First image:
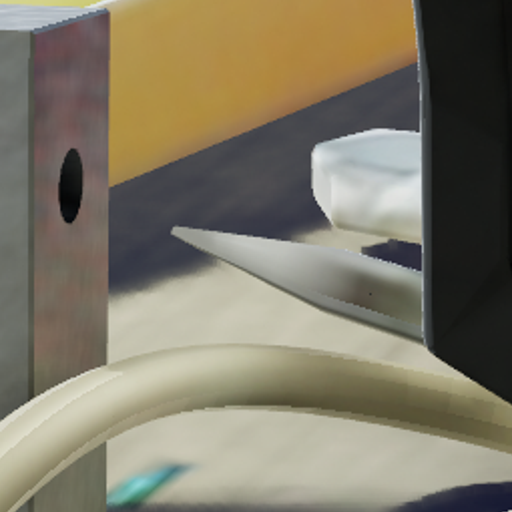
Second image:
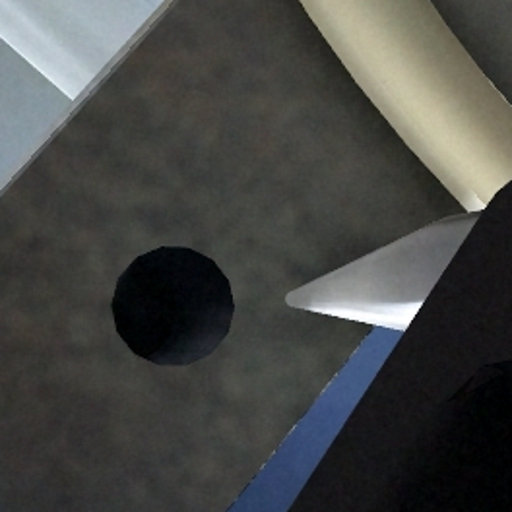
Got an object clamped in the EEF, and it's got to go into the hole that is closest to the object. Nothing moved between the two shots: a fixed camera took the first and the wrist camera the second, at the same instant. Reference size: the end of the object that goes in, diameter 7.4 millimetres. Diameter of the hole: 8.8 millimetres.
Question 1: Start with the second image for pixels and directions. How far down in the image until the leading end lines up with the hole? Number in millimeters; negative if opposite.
0
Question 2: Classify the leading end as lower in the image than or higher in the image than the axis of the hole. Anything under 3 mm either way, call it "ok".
ok
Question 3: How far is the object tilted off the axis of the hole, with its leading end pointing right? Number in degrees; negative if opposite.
-14
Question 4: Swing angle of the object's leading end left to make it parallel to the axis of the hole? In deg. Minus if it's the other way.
-14
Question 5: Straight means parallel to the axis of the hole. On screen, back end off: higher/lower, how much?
Higher, 2°
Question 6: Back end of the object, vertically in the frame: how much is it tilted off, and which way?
2°, up
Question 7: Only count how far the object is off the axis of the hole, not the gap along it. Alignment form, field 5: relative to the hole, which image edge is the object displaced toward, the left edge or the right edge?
Right edge
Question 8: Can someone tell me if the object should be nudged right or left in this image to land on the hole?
It should be nudged left.
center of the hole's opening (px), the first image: (71, 186)
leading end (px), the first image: (173, 230)
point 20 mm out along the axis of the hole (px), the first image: (241, 196)
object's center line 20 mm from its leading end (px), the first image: (337, 281)
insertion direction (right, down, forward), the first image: [-0.95, -0.04, 0.30]
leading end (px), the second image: (292, 298)
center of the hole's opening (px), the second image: (173, 306)
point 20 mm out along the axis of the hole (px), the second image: (234, 300)
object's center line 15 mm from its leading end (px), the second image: (413, 283)
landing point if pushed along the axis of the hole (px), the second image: (247, 302)
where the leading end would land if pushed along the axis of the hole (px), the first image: (59, 223)
